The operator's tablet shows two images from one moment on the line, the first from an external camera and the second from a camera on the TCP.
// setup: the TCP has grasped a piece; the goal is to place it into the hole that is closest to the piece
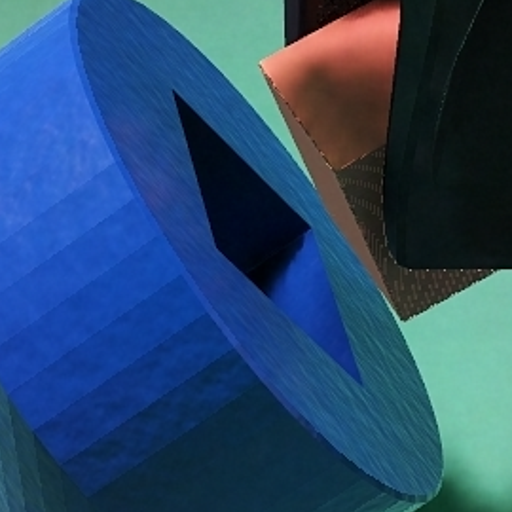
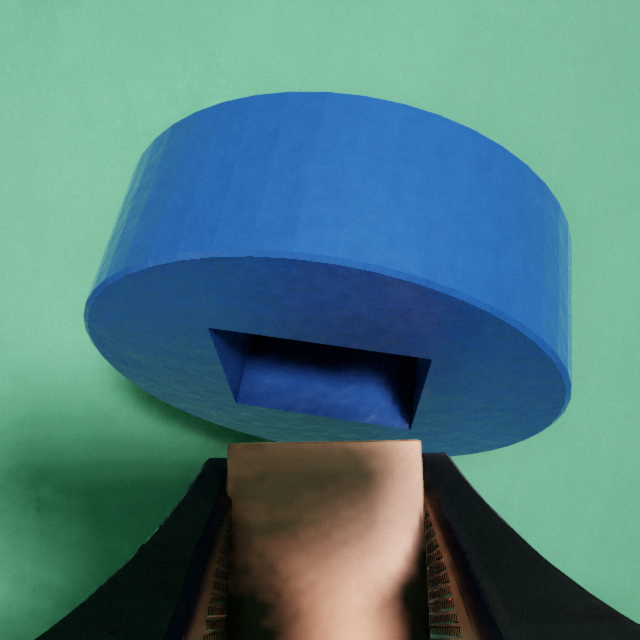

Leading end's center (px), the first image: [329, 192]
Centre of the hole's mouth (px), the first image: [267, 237]
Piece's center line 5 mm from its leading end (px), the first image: [360, 175]
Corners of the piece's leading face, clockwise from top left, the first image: [256, 61], [333, 172], [402, 324], [325, 209]
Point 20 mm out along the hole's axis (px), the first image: [382, 157]
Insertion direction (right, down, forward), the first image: [-0.80, 0.55, 0.26]
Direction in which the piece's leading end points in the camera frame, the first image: [-0.88, 0.48, -0.05]
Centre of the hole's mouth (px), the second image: [320, 384]
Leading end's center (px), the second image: [326, 443]
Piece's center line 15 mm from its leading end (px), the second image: [328, 531]
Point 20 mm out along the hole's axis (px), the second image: [301, 492]
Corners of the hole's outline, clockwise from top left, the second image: [207, 327], [432, 359], [410, 429], [235, 403]
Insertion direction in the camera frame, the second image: [0.16, -0.88, 0.45]
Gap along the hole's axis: 10.3 mm
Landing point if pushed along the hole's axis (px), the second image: [335, 390]
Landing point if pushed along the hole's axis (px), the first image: [270, 232]
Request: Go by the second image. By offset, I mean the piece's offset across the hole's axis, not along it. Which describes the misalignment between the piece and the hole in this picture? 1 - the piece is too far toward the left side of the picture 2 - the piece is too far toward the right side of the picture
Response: 2
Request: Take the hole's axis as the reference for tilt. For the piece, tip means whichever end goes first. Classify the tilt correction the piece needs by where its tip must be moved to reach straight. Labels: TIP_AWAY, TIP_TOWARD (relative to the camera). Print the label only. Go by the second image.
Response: TIP_AWAY
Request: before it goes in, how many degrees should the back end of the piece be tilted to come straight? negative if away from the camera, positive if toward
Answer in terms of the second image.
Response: +15.1°
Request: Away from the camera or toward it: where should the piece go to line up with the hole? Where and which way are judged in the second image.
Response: Toward it
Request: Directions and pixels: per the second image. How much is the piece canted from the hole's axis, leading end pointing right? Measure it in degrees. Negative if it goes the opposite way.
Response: -10.9
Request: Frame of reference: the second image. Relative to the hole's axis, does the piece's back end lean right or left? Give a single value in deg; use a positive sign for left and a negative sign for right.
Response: -10.9
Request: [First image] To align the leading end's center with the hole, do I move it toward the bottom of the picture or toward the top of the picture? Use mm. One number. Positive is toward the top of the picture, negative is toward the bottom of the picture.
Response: -0.3
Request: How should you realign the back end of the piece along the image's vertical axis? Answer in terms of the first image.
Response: Tilt it up
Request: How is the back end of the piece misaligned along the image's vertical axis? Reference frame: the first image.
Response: Tilted down
